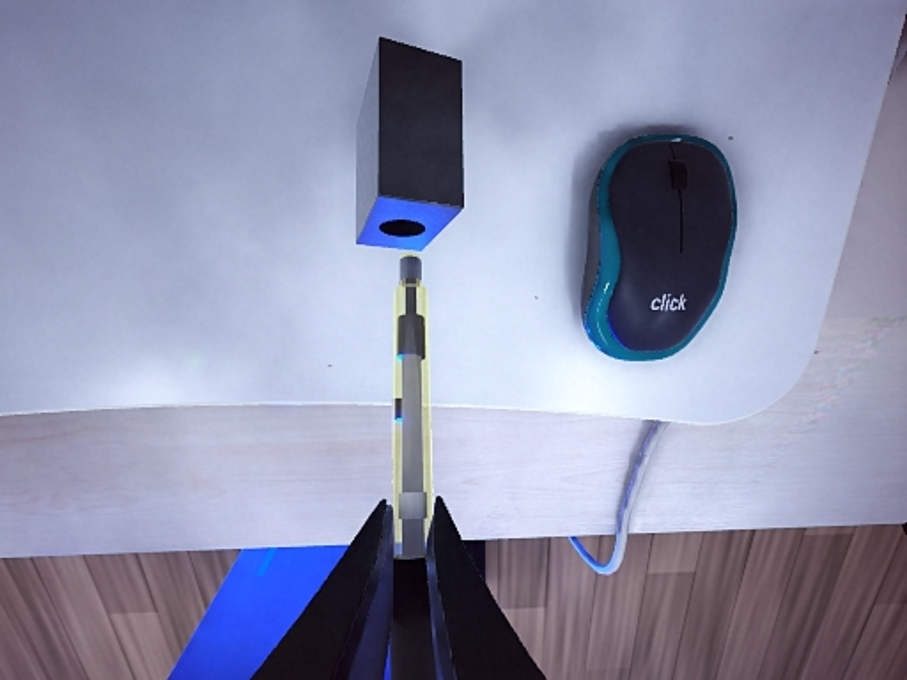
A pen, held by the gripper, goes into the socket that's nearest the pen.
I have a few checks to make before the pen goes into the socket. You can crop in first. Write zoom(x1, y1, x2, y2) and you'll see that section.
zoom(310, 190, 490, 370)
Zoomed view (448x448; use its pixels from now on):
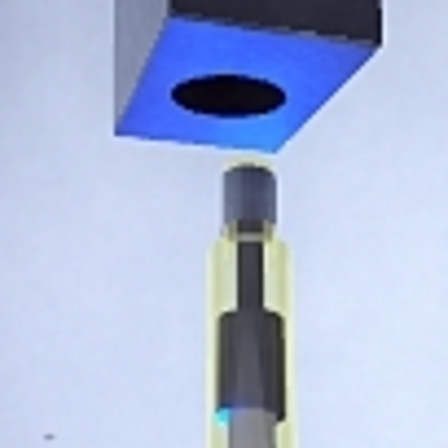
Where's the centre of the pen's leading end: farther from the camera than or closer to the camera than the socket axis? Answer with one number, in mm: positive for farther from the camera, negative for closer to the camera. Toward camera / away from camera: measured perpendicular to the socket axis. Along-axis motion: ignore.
+0.9
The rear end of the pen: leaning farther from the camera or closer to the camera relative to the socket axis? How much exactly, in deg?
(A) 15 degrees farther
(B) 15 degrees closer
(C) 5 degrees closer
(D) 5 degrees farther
B
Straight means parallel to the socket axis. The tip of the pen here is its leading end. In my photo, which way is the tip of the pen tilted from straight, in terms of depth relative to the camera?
Away from the camera
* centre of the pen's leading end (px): (248, 168)
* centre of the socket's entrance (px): (229, 97)
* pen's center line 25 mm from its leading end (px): (250, 365)
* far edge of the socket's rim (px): (229, 117)
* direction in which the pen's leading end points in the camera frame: [-0.05, -0.93, 0.36]
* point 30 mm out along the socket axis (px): (229, 349)
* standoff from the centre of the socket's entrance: 8.4 mm
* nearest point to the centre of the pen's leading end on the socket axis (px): (229, 166)
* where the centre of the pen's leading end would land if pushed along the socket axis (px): (248, 100)
